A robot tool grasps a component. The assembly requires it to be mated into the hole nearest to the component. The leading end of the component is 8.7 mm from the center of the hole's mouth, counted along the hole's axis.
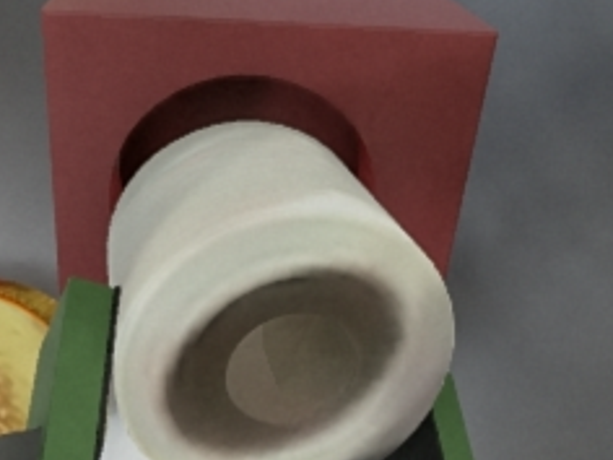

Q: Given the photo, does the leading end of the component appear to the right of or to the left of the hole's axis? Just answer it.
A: left
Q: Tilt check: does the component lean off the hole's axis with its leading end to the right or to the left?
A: left
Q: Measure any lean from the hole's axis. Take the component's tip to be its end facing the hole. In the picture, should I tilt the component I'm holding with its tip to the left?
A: No
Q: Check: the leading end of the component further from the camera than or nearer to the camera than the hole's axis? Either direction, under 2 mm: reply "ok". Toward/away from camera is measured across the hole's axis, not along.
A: further
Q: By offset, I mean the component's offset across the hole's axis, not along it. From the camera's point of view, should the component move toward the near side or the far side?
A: Toward the near side.
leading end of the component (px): (239,245)
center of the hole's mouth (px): (243,203)
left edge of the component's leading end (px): (108,266)
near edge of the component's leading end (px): (227,121)
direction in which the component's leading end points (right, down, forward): [-0.19, -0.39, 0.90]
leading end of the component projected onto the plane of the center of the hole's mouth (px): (238,226)
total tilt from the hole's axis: 9°
